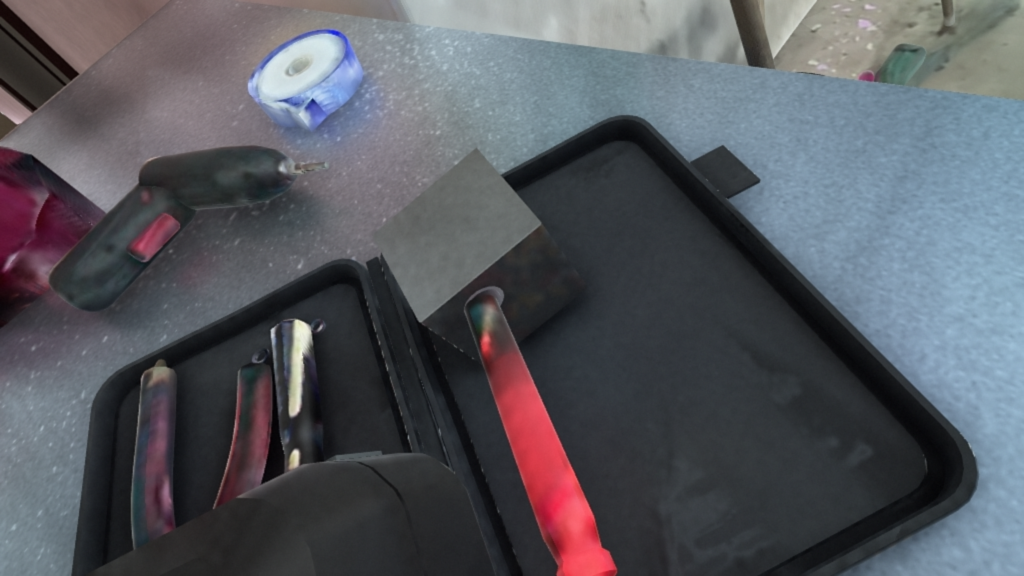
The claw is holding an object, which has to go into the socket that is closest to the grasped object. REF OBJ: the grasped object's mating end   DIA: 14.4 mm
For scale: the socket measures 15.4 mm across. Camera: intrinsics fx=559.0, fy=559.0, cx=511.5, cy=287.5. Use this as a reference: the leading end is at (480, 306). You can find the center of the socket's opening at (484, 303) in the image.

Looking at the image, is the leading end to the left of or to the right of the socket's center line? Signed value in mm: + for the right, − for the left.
-1.7

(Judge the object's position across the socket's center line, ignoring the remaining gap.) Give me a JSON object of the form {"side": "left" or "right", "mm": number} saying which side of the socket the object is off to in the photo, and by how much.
{"side": "left", "mm": 1.7}

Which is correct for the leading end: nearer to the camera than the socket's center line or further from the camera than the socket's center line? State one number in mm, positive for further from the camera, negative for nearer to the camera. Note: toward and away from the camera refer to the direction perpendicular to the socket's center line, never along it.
-17.7

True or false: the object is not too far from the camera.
True
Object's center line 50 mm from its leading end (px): (526, 421)
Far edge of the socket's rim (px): (490, 312)
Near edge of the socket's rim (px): (478, 293)
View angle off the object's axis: 53 degrees
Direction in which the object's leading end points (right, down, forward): [-0.33, -0.73, 0.60]
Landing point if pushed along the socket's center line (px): (465, 283)
